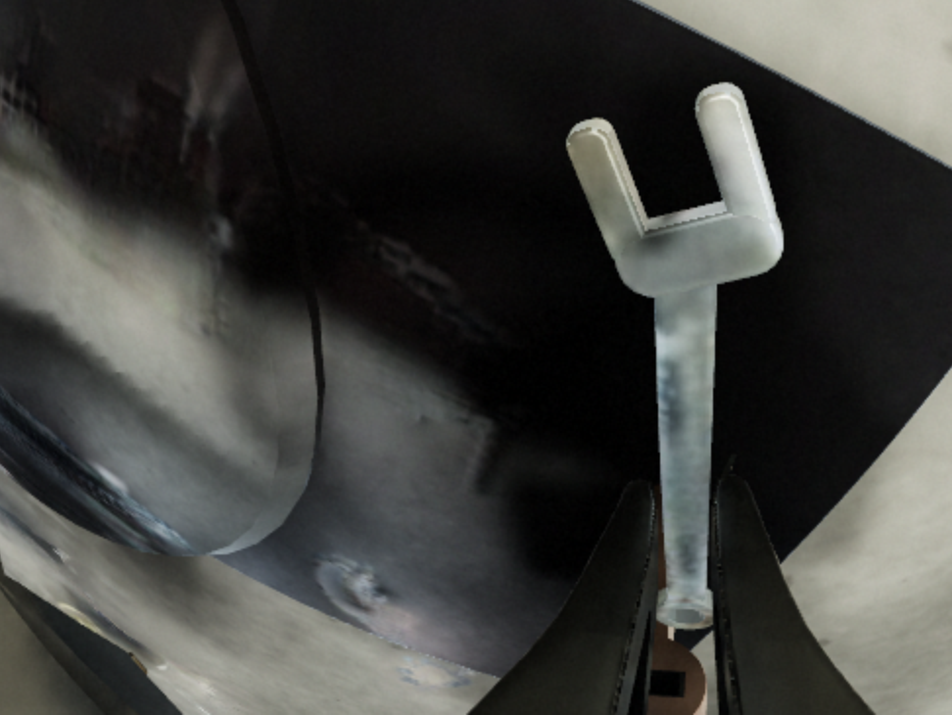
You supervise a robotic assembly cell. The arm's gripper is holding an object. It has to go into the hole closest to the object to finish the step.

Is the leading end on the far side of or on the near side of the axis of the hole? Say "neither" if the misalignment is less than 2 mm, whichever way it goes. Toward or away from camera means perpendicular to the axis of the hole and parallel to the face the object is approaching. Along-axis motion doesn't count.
far side

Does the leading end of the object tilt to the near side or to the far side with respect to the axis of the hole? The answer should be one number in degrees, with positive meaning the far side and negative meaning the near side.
5

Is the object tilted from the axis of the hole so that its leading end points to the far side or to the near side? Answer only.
far side

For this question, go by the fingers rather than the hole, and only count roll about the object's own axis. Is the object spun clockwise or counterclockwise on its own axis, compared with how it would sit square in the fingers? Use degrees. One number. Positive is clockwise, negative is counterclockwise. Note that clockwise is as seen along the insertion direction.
1

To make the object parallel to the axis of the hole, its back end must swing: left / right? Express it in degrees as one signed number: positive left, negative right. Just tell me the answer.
-1

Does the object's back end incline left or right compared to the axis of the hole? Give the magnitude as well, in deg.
left, 1°
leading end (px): [687, 620]
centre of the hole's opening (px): [645, 682]
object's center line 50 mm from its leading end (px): [684, 477]
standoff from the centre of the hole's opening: 1.13 cm
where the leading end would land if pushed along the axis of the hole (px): [687, 646]
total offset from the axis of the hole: 1.28 cm
